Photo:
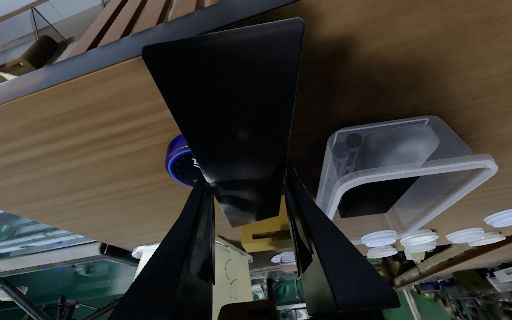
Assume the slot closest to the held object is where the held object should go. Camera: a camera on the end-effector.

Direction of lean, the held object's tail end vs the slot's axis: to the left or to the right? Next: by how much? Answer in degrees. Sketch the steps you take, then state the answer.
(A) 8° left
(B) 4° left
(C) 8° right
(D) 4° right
Leading end at [254, 219]
50 mm back along its center line: [251, 200]
If it were straight, that would be at [245, 197]
The difference has a component of 4.7 px to the right
At about 1.29 px/mm, that's 4.7 / 1.29 = 3.6 mm
Its tail end leans asin(3.6 / 50) = 4° that way, so its leading end points to the left
So: D

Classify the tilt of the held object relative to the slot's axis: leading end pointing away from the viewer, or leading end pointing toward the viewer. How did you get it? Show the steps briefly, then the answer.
Leading end at [254, 219]
50 mm back along its center line: [251, 200]
If it were straight, that would be at [245, 197]
The difference has a component of 5.3 px toward the viewer
At about 1.16 px/mm, that's 5.3 / 1.16 = 4.6 mm
Its tail end leans asin(4.6 / 50) = 5° that way, so its leading end points away from the viewer
So: away

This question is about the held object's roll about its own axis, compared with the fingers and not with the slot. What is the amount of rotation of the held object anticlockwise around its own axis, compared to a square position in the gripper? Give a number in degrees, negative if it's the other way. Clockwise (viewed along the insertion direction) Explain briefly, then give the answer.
Across its leading end, its midline runs from [230, 226] to [278, 213]
Square in the fingers, that would run from [230, 222] to [279, 217]
So it's rolled about 10° anticlockwise
So: 10

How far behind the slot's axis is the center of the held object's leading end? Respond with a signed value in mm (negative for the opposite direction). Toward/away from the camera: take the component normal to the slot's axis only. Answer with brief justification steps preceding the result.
Leading end at [254, 219], slot at [275, 234]
Gap along the axis ≈ 26.1 mm
Pushed straight in, it lands at [258, 228]
Its miss has a component of 10.3 px away from the viewer
Scale that way ≈ 0.95 px/mm
Offset = 10.3 / 0.95 = 10.8 mm
So: 10.8

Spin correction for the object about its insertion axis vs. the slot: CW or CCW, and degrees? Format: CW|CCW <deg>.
CW 10

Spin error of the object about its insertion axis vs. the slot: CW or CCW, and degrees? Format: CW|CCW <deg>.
CCW 10

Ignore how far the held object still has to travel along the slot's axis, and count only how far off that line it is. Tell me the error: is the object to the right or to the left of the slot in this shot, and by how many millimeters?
To the left, 15.2 millimeters

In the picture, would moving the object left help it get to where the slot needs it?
No
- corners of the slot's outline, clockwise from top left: [251, 233], [298, 228], [299, 234], [252, 239]
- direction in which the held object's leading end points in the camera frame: [0.04, 0.52, 0.85]
